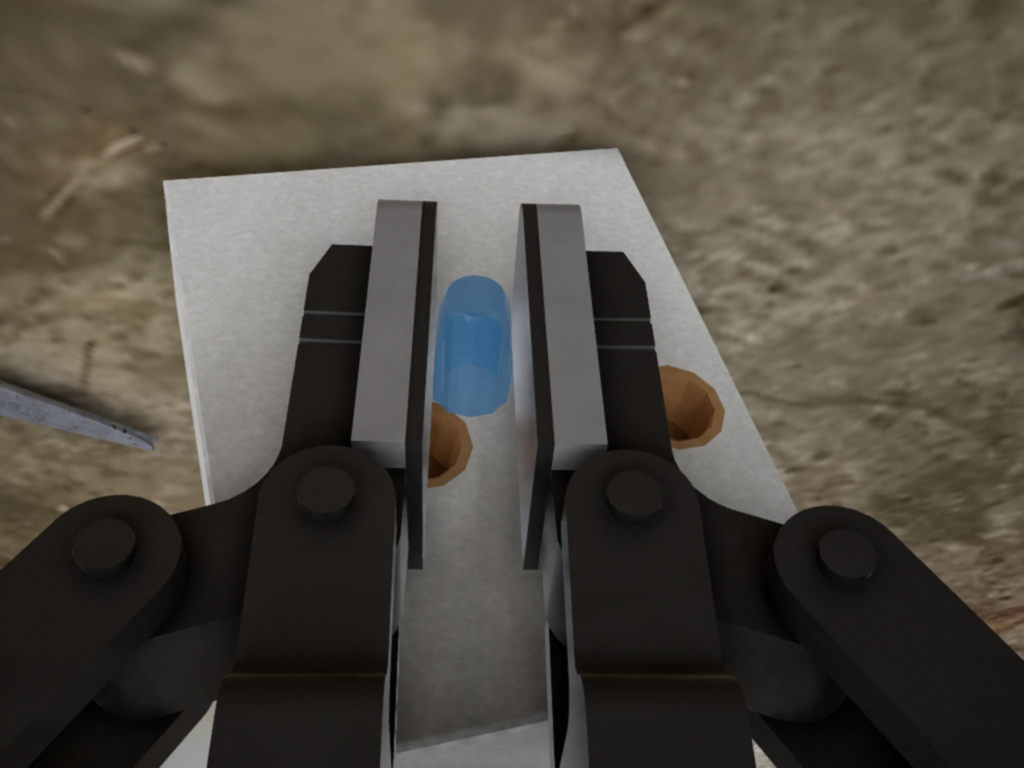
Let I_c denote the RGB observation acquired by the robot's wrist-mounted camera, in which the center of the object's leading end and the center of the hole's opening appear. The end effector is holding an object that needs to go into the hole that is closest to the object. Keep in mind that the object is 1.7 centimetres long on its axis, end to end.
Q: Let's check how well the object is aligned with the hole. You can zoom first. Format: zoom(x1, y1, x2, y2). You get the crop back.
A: zoom(300, 210, 620, 530)
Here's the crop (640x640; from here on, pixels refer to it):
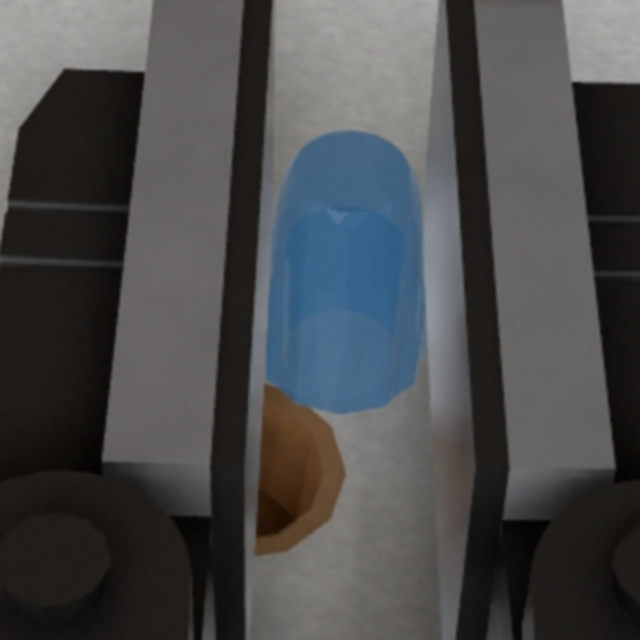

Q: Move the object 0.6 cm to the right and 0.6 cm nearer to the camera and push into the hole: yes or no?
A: No. That move goes the wrong way. Tilt the object's rear end 5° to the right, pivoting on its leading end. Shift the object 0.6 cm to the left and 0.6 cm nearer to the camera. Then guide it straight in.

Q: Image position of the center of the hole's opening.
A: x=232, y=465

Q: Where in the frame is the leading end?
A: x=340, y=353

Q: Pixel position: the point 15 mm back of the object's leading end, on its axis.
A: x=350, y=194

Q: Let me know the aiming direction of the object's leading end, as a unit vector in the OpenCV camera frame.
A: [-0.07, 0.66, 0.75]

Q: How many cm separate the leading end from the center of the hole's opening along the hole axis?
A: 0.7 cm

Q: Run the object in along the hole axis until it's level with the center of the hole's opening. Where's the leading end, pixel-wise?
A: x=329, y=414
